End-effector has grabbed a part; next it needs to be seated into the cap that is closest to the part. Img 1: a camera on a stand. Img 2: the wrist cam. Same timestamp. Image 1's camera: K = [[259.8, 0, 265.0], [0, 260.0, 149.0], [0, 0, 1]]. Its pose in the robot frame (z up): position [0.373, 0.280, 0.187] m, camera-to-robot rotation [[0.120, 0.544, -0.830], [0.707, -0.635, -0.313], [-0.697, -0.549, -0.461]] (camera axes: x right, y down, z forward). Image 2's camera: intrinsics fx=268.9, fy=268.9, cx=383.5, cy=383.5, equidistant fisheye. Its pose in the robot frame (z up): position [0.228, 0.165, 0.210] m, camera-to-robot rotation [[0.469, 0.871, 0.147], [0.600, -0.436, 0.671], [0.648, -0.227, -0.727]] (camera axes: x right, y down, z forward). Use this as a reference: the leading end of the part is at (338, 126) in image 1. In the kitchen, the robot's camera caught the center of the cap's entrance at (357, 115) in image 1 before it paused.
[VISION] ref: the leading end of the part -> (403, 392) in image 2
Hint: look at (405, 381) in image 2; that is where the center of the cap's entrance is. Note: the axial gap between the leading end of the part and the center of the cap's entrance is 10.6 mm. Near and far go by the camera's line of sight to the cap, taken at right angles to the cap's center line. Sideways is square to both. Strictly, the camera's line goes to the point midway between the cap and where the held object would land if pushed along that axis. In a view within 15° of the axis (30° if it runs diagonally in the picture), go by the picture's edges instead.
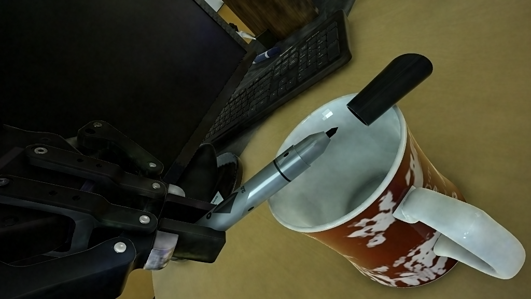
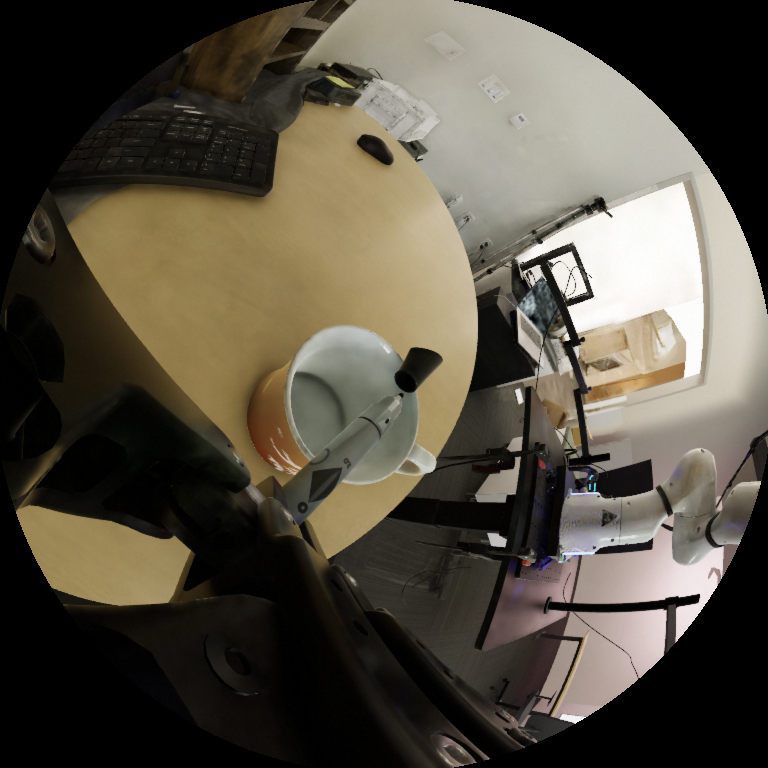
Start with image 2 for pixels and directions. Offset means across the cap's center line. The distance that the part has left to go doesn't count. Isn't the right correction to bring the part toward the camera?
No
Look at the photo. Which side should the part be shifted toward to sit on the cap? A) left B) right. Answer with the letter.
A
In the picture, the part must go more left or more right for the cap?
More left
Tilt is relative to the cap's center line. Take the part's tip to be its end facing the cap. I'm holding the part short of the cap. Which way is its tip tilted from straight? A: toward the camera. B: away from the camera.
B
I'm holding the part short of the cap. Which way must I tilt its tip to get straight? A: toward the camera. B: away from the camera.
A
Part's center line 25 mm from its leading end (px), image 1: (300, 156)
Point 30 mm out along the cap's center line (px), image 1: (314, 155)
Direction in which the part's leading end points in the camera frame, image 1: [0.75, -0.62, -0.23]
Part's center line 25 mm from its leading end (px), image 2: (380, 416)
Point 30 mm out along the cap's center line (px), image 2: (376, 410)
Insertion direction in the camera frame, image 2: [0.56, -0.51, 0.65]
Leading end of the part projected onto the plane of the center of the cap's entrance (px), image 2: (412, 383)
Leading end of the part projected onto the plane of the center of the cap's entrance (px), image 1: (354, 112)
